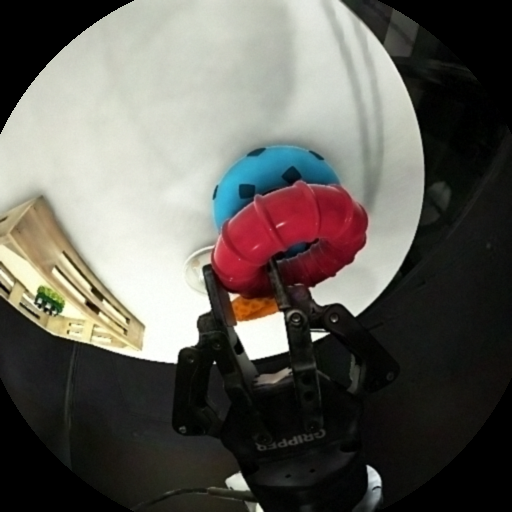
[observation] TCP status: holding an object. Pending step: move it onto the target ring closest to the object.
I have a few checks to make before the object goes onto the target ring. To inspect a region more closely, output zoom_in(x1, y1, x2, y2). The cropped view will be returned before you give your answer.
zoom_in(180, 120, 390, 330)
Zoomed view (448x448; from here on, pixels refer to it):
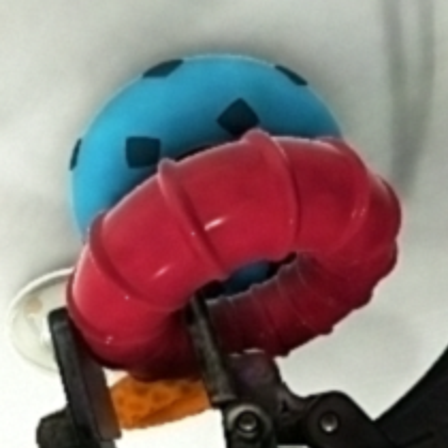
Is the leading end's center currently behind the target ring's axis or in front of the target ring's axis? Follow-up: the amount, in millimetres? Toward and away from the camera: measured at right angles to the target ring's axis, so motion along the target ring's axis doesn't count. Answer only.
in front, 0.8 mm
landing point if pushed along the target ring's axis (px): [219, 220]
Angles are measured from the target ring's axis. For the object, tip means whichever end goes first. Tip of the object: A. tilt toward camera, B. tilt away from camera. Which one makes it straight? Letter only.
B
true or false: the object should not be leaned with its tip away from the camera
false
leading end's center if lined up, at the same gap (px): [231, 245]
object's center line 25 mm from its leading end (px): [256, 316]
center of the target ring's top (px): [223, 221]
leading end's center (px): [226, 244]
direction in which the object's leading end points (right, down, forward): [-0.24, -0.82, 0.51]
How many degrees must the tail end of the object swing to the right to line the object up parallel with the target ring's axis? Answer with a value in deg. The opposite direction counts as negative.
-5.0
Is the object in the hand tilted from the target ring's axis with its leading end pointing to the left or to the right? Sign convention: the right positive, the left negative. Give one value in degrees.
-5.0
